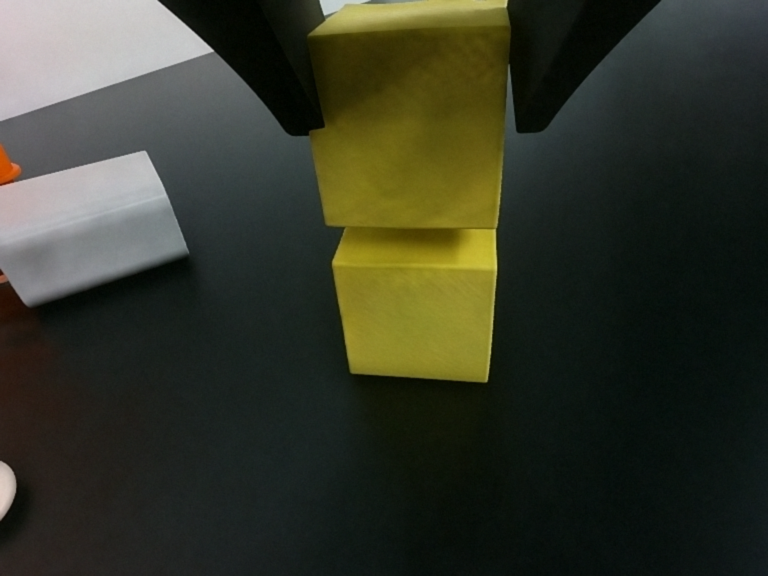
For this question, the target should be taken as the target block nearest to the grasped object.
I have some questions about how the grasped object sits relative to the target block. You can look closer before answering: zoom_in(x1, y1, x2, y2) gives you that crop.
zoom_in(240, 0, 640, 400)
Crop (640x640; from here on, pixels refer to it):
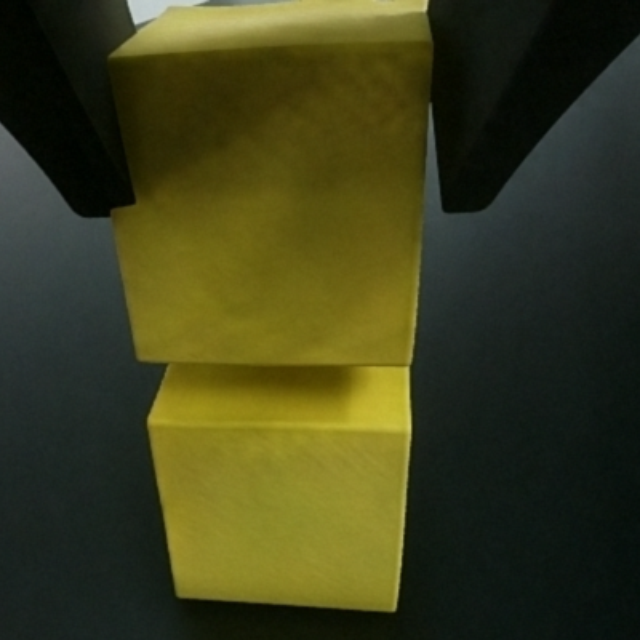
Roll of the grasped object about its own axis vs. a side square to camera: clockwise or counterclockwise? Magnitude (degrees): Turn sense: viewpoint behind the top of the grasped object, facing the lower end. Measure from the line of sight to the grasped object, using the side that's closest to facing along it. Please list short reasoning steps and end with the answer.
Across its lower end, its midline runs from (165, 303) to (411, 304)
Square to the camera, that would run from (162, 309) to (410, 297)
So it's rolled about 7° clockwise
Final answer: Clockwise, 7 degrees
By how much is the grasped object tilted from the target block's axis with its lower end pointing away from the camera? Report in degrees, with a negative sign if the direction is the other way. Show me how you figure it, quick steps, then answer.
Lower end at (285, 303)
30 mm back along its center line: (277, 63)
If it were straight, that would be at (276, 64)
The difference has a component of 0.4 px farther from the camera
At about 1.88 px/mm, that's 0.4 / 1.88 = 0.2 mm
Its top leans asin(0.2 / 30) = 0° that way
Final answer: 0
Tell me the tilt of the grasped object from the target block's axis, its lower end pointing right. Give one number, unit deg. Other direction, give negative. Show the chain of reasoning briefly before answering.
Lower end at (285, 303)
30 mm back along its center line: (277, 63)
If it were straight, that would be at (276, 64)
The difference has a component of 0.5 px right
At about 8.79 px/mm, that's 0.5 / 8.79 = 0.1 mm
Its top leans asin(0.1 / 30) = 0° that way
Final answer: 0
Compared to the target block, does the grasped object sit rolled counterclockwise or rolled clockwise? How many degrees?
0 degrees
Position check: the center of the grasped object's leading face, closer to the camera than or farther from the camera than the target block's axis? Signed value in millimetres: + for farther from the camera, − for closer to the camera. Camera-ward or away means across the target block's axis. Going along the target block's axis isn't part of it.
-0.3
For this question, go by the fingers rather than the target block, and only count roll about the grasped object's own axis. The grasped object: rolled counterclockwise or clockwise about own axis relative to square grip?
Clockwise
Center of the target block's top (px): (286, 354)
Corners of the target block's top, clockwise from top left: (192, 300), (406, 300), (410, 427), (141, 419)
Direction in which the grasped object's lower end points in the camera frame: [0.07, 0.80, 0.60]
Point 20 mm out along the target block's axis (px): (281, 218)
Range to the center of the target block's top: 11.5 cm
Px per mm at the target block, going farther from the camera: 3.5
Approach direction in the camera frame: [0.07, 0.79, 0.61]
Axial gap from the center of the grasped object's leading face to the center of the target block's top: 8.1 mm
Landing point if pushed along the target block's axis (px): (287, 355)
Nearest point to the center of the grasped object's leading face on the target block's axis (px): (284, 302)
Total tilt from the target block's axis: 0 degrees
